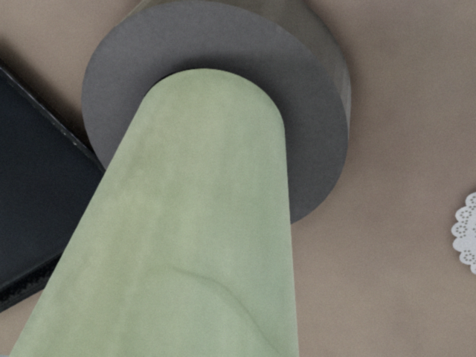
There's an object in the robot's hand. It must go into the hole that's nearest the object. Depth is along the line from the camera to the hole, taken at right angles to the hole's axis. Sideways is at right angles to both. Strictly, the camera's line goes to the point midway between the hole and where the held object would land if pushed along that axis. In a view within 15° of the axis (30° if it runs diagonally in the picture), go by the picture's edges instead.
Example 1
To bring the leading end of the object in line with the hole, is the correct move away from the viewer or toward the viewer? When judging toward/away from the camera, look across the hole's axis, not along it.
Away
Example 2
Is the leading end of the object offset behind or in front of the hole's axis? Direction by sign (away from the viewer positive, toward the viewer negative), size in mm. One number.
-10.0
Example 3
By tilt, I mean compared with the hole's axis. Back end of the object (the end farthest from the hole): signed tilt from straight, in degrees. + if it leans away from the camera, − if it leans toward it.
4°
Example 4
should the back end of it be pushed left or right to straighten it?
left
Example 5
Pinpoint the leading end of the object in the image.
[211, 128]
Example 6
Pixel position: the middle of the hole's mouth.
[209, 137]
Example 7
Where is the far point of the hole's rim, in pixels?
[186, 187]
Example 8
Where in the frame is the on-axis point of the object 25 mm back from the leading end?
[203, 165]
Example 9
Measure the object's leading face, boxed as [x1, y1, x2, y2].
[141, 66, 282, 178]
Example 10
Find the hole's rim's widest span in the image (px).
151
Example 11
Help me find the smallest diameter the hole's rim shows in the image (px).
121
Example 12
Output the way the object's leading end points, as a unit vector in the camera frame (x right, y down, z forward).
[0.09, -0.70, 0.71]
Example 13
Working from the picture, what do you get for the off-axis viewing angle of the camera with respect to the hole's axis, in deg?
37
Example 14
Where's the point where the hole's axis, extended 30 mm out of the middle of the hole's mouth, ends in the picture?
[191, 175]
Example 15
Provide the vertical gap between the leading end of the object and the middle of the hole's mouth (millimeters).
6.4
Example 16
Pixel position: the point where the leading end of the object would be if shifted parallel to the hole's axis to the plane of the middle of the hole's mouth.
[215, 120]
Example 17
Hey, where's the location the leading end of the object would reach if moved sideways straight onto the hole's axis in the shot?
[205, 144]
